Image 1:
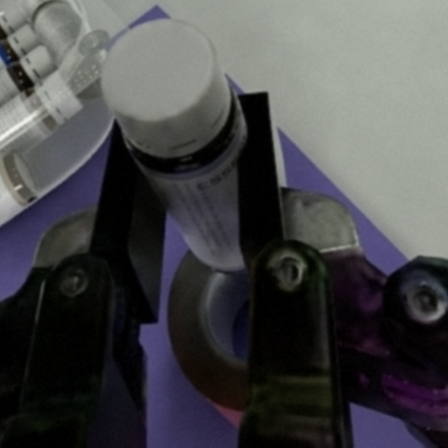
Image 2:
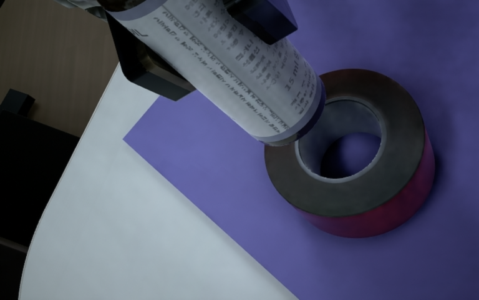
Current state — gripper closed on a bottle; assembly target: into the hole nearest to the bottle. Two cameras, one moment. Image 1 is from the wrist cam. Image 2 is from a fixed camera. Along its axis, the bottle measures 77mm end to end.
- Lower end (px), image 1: (231, 227)
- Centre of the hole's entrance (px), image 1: (249, 305)
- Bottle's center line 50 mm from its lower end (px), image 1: (189, 136)
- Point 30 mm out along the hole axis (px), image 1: (215, 258)
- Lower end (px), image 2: (288, 108)
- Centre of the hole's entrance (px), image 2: (338, 138)
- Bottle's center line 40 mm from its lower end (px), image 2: (199, 19)
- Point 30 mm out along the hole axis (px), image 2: (310, 93)
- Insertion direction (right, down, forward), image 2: [0.39, 0.39, 0.83]
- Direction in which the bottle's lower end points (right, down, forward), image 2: [0.54, 0.43, 0.72]
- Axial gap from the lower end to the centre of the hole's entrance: 35.0 mm
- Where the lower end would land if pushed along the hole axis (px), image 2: (324, 158)
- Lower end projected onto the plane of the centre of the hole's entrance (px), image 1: (269, 284)
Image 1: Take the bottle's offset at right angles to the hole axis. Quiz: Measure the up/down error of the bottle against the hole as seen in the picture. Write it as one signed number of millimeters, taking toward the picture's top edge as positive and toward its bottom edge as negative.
+4.6 mm
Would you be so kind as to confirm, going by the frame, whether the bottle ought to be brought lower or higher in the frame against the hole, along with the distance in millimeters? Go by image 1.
Lower, 4.6 mm
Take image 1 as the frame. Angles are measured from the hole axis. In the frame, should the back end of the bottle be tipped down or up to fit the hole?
up
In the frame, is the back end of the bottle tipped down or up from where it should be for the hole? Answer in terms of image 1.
down
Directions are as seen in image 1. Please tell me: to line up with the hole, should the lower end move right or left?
Left
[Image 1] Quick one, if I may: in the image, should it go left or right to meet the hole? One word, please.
left
